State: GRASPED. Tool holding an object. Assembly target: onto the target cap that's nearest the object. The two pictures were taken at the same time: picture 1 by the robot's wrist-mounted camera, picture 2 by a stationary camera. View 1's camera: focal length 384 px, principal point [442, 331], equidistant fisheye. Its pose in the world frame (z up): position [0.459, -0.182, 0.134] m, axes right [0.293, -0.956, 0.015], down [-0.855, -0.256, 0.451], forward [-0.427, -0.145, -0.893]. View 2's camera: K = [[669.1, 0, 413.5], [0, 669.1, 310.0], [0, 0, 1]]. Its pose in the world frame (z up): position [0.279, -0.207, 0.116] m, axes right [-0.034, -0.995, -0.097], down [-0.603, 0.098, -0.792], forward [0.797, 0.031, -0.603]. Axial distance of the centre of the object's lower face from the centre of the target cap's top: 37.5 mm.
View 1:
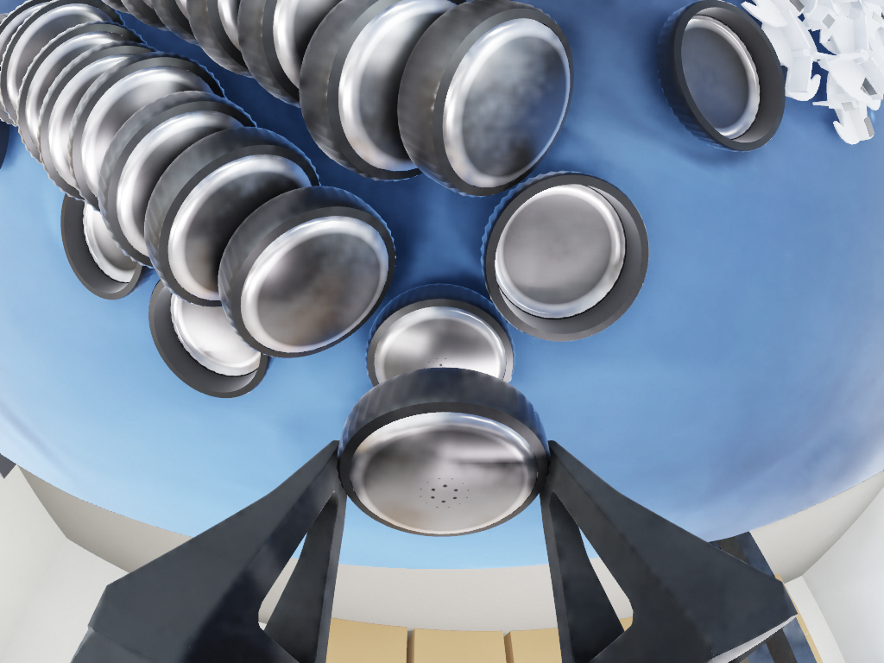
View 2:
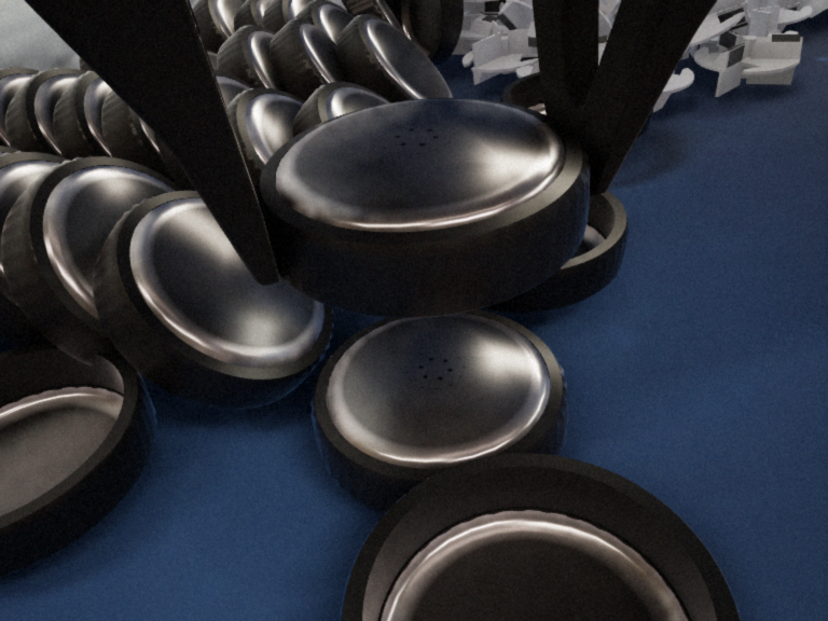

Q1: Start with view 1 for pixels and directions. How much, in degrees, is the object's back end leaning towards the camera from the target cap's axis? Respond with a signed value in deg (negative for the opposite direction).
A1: -1
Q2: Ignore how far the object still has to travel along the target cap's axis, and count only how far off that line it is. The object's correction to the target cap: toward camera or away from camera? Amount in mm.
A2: Toward camera, 2 mm.
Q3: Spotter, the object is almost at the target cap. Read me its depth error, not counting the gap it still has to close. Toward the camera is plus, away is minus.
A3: -2 mm
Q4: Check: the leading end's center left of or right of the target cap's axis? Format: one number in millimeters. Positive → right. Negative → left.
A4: 0
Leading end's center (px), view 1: [443, 449]
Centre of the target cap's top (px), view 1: [440, 372]
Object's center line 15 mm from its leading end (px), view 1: [444, 489]
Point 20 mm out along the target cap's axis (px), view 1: [441, 406]
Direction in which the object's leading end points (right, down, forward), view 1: [-0.01, -0.46, 0.89]
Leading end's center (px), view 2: [424, 221]
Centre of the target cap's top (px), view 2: [435, 368]
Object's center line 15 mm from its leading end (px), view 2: [417, 144]
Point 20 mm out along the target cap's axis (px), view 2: [427, 294]
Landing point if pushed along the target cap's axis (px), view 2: [439, 373]
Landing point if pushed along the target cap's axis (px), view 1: [441, 376]
